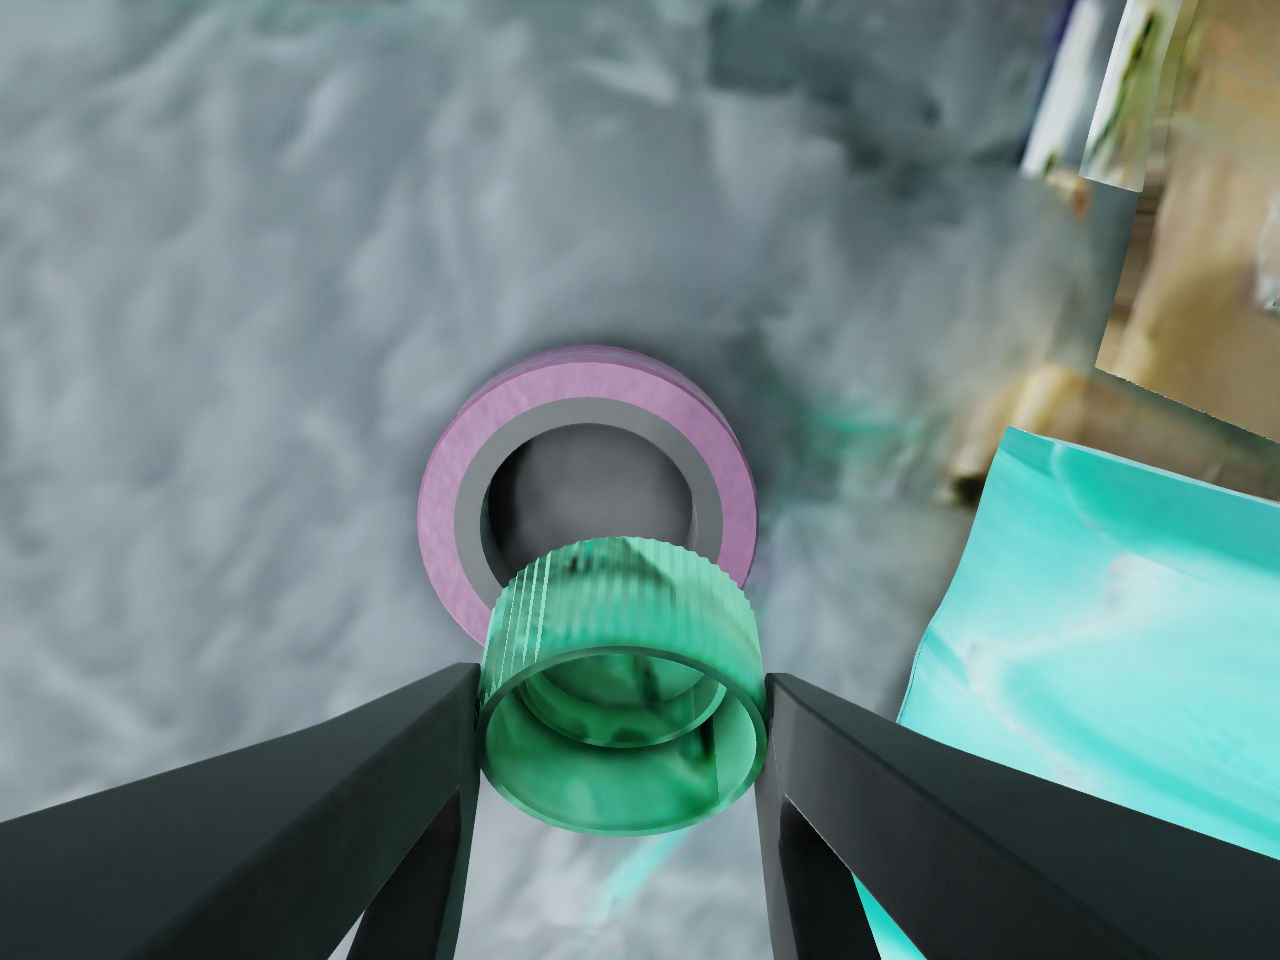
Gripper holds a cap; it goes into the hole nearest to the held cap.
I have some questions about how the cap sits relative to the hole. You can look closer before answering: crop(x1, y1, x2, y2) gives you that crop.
crop(280, 150, 900, 770)
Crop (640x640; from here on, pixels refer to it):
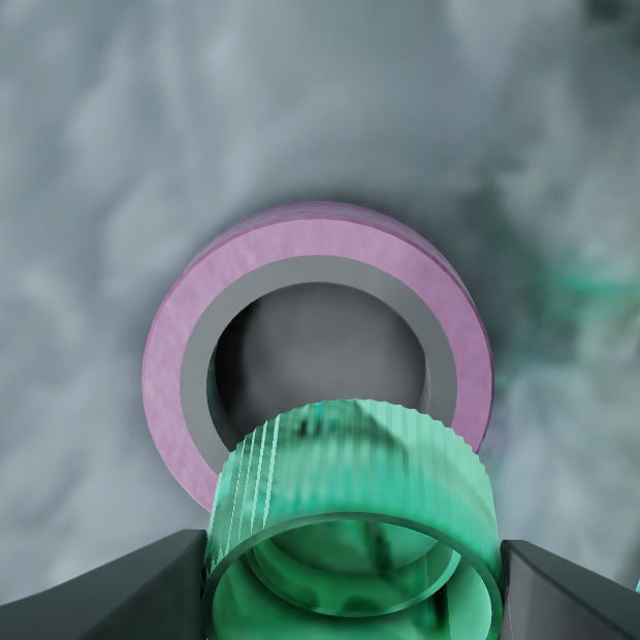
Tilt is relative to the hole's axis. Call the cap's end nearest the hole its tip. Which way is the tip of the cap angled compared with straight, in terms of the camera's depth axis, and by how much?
Toward the camera, 19°
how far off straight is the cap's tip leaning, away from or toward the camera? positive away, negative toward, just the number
-19°
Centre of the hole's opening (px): [318, 391]
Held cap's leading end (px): [354, 500]
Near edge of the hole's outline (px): [321, 281]
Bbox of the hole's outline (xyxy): [206, 282, 430, 493]
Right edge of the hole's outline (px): [430, 394]
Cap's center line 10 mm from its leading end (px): [352, 566]
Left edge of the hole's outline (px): [206, 388]
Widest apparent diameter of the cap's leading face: 274 px
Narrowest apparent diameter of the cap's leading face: 198 px
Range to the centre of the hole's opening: 15.0 cm
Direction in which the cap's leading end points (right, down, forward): [0.00, -0.58, 0.82]
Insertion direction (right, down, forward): [-0.03, -0.29, 0.96]
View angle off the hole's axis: 20°
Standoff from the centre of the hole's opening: 37.5 mm
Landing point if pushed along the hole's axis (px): [352, 391]
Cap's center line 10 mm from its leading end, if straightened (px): [355, 541]
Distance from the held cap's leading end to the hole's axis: 5.0 mm
